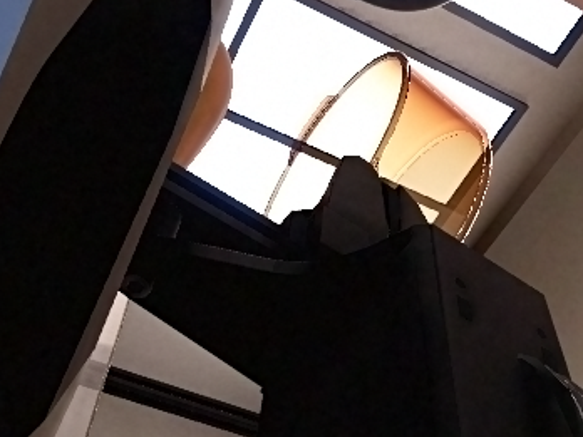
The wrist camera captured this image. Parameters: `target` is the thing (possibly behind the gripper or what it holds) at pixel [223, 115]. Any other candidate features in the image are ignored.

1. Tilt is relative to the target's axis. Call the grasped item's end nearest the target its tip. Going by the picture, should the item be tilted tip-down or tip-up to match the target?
tip-down
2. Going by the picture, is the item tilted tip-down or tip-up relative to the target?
tip-up
